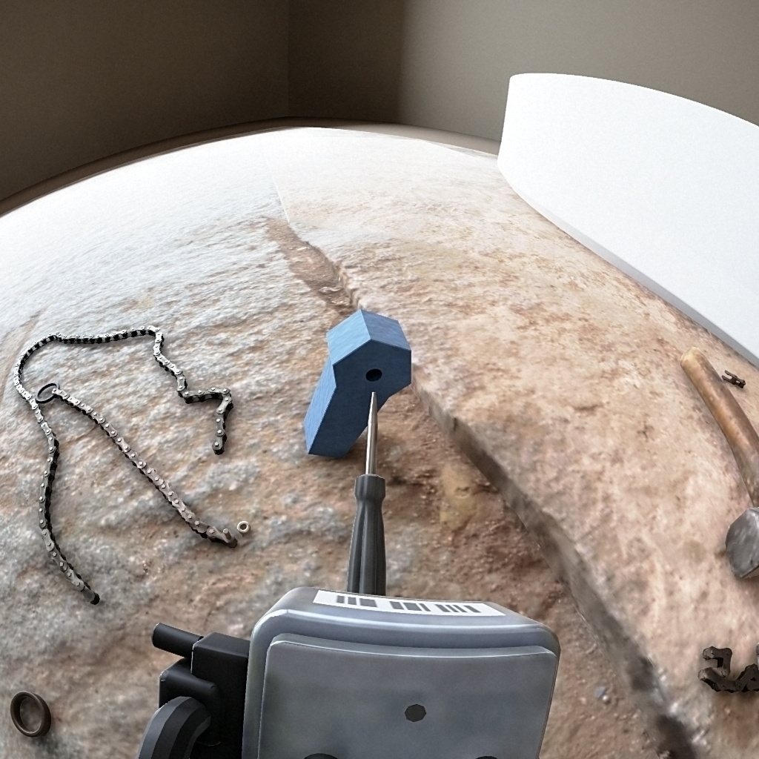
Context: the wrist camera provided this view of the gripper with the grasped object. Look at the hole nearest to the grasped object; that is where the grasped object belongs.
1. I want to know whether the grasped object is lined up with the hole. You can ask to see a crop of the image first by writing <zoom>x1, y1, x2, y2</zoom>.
<zoom>320, 350, 420, 450</zoom>
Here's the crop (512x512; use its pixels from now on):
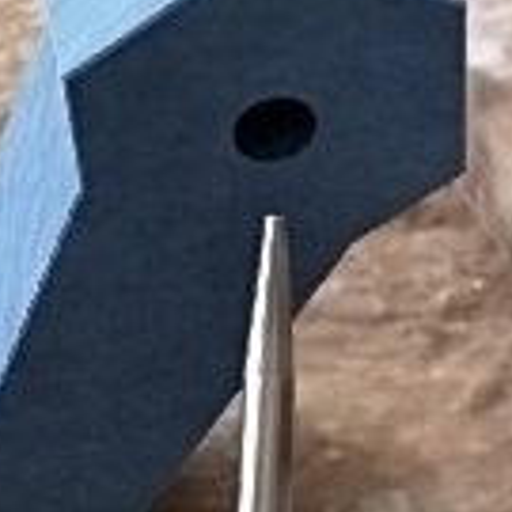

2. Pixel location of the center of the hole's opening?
(274, 130)

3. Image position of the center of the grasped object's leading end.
(275, 219)

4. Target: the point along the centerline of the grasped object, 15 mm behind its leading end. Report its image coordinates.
(271, 338)

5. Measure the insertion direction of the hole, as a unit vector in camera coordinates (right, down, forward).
[-0.22, -0.66, 0.71]

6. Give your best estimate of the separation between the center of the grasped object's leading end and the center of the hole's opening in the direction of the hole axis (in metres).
0.014

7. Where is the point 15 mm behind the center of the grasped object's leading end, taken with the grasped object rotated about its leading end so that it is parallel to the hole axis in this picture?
(304, 313)

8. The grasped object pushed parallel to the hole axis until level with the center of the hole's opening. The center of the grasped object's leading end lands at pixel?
(252, 142)

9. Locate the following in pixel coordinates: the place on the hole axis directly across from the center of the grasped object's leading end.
(299, 207)

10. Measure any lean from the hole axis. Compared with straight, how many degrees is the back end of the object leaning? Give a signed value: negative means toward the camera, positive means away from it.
+15°

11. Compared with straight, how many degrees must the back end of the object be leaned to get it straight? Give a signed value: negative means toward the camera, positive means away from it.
-15°

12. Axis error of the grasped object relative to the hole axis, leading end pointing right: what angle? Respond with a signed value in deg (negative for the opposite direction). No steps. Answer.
17

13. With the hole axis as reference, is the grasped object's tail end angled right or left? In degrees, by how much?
17 degrees left

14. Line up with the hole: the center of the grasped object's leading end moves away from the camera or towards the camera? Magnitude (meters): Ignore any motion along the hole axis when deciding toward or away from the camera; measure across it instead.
0.001 m towards
